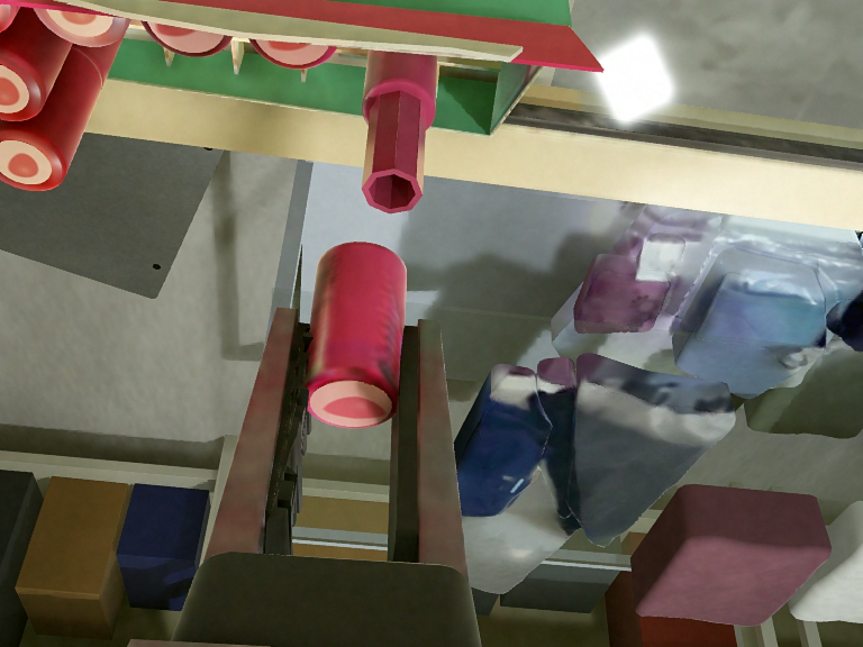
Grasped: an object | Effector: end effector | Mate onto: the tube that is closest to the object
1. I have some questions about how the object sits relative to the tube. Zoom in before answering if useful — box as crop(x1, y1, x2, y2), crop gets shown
crop(170, 30, 620, 480)
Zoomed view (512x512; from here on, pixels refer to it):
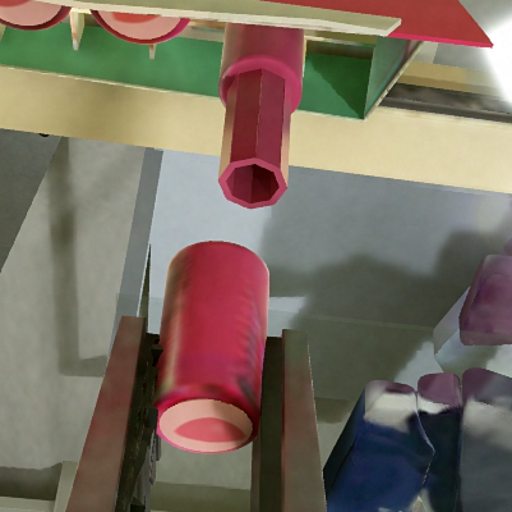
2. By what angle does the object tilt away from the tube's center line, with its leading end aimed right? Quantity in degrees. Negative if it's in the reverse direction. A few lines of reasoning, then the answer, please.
Leading end at (218, 274)
30 mm back along its center line: (206, 425)
If it were straight, that would be at (203, 423)
The difference has a component of 2.6 px right
At about 6.77 px/mm, that's 2.6 / 6.77 = 0.4 mm
Its tail end leans asin(0.4 / 30) = 1° that way, so its leading end points left
Answer: -1
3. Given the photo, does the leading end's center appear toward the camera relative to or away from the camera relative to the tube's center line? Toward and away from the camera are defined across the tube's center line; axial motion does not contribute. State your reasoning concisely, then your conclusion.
Leading end at (218, 274), tube at (253, 184)
Gap along the axis ≈ 27.0 mm
Pushed straight on, it lands at (229, 165)
Its miss has a component of 16.5 px toward the camera
Scale that way ≈ 4.08 px/mm
Offset = 16.5 / 4.08 = 4.0 mm
Answer: Toward
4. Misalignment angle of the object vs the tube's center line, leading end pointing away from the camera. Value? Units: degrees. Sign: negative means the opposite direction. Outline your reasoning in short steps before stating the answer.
Leading end at (218, 274)
30 mm back along its center line: (206, 425)
If it were straight, that would be at (203, 423)
The difference has a component of 1.7 px away from the camera
At about 3.82 px/mm, that's 1.7 / 3.82 = 0.4 mm
Its tail end leans asin(0.4 / 30) = 1° that way, so its leading end points toward the camera
Answer: -1
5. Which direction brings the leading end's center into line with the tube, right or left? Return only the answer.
Right
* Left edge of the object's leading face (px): (167, 270)
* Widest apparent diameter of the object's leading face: 102 px
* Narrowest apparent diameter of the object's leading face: 68 px
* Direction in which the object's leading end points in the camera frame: [0.02, -0.78, 0.62]
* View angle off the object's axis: 48°
